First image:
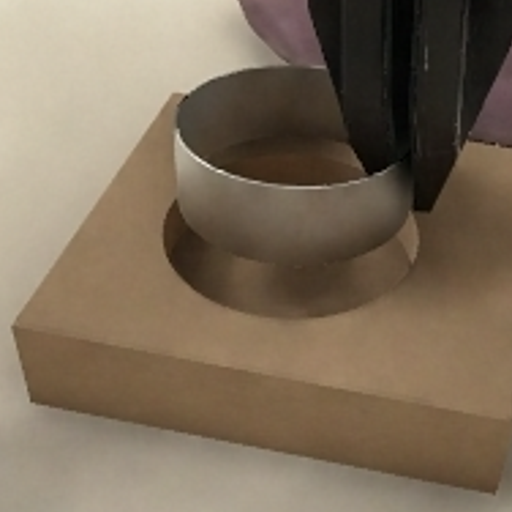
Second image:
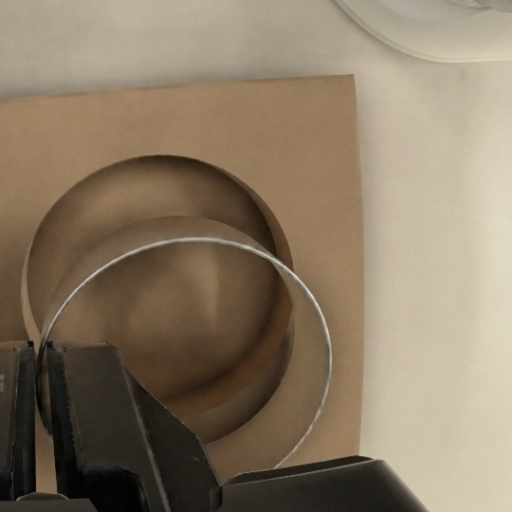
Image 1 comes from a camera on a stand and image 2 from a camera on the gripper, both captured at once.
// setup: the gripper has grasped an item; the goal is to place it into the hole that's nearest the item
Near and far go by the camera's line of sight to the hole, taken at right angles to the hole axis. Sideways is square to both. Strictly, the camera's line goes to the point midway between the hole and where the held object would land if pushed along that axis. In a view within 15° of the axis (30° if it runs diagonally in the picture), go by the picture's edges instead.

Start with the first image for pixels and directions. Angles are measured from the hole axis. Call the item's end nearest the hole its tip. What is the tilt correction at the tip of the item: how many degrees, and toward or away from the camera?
3° away from the camera
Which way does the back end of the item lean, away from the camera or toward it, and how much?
Away from the camera, 3 degrees.
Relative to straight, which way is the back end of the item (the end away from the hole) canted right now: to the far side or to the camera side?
Far side
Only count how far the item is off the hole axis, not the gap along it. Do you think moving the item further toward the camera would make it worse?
No
